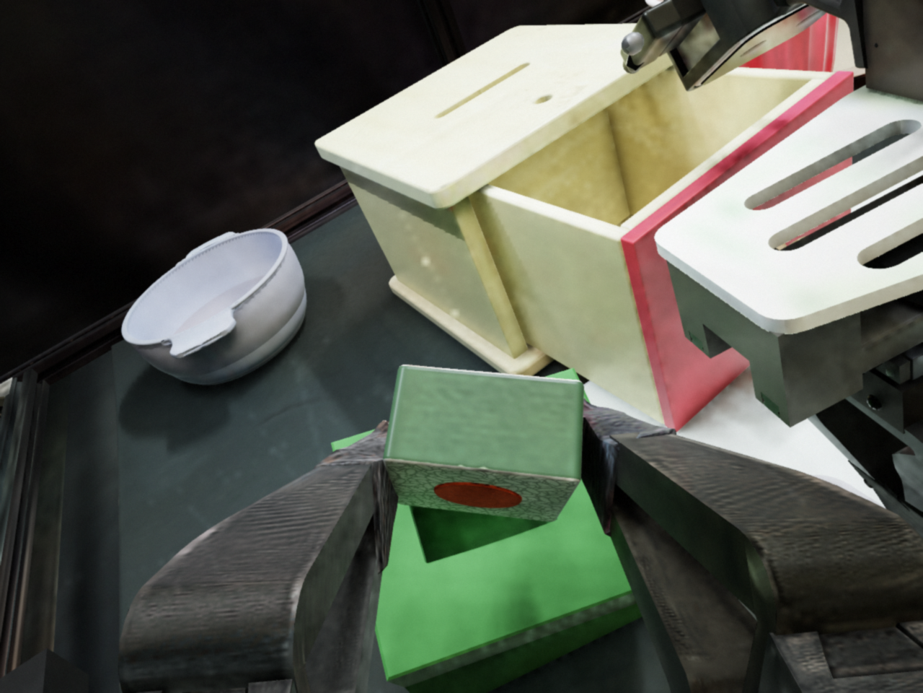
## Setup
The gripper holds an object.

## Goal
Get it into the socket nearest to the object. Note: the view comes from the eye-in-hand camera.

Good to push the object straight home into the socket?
Not yet. Swing the object's rear end 4° to the far side, pivoting on its leading end. Twist it 24° counterclockwise, as seen from its rear end. Then guide it straight in.

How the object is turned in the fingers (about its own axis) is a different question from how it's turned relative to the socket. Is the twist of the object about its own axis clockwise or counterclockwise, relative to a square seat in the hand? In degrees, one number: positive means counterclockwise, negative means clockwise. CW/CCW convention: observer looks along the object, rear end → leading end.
-11

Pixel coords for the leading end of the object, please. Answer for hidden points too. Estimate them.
[479, 469]

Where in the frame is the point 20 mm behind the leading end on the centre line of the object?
[481, 444]

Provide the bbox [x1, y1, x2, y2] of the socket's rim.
[403, 445, 560, 565]

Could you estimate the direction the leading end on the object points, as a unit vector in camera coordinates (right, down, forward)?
[0.01, 0.43, 0.90]

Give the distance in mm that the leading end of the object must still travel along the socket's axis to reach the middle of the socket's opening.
29.5 mm

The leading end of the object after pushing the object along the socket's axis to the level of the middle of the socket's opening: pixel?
[480, 503]

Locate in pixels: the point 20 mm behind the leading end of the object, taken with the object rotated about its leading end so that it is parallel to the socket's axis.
[479, 438]

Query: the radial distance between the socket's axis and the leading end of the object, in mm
0.3
